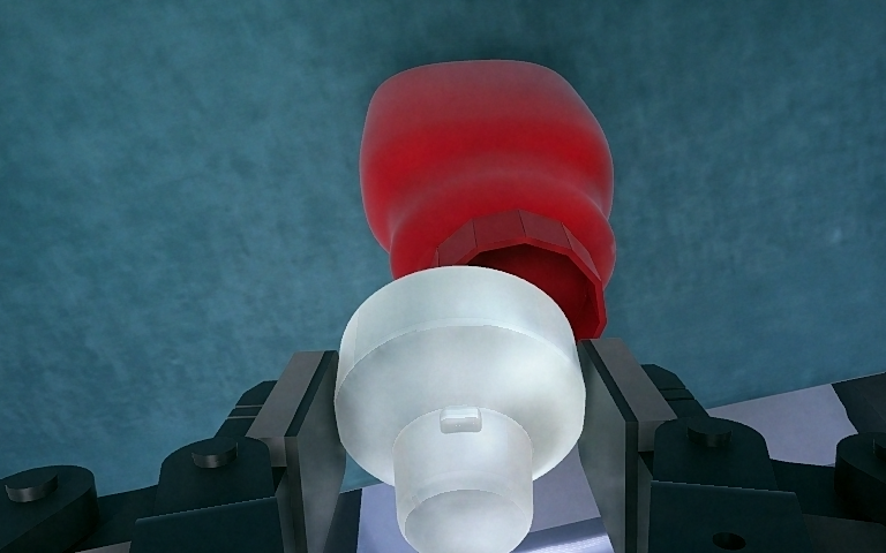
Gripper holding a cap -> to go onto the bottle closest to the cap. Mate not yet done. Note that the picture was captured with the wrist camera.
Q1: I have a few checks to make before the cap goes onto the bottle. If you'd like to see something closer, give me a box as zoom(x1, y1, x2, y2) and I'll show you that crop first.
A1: zoom(300, 83, 770, 553)
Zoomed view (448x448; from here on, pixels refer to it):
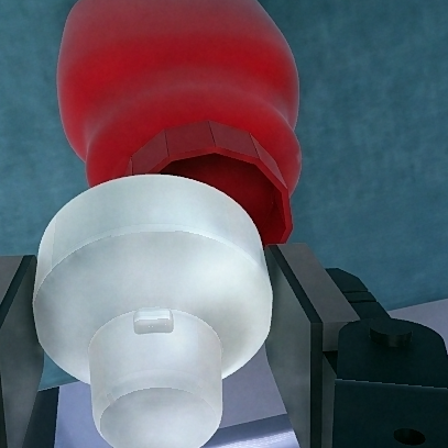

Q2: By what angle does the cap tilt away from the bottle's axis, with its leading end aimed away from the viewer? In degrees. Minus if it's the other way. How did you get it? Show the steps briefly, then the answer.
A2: If it were straight, the cap would be seen about 33° from end-on
It's seen about 43° from end-on
Its back end leans 43 - 33 = 10° away from the viewer, so its leading end points toward the viewer
So: -10

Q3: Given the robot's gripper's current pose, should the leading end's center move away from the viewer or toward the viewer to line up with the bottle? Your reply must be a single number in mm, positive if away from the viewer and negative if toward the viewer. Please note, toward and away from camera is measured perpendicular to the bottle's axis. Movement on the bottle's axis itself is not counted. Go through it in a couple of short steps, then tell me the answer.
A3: Leading end at (150, 262), bottle at (206, 225)
Gap along the axis ≈ 15.1 mm
Pushed straight on, it lands at (147, 221)
Its miss has a component of 13.0 px toward the viewer
Scale that way ≈ 4.22 px/mm
Offset = 13.0 / 4.22 = 3.1 mm
So: 3.1

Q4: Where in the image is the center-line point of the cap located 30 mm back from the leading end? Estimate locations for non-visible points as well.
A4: (156, 394)

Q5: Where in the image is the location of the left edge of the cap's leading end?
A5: (41, 275)

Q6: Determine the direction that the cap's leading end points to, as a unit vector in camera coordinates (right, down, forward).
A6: [-0.02, -0.60, 0.80]

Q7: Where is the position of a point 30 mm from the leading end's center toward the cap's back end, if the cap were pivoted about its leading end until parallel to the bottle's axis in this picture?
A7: (159, 371)
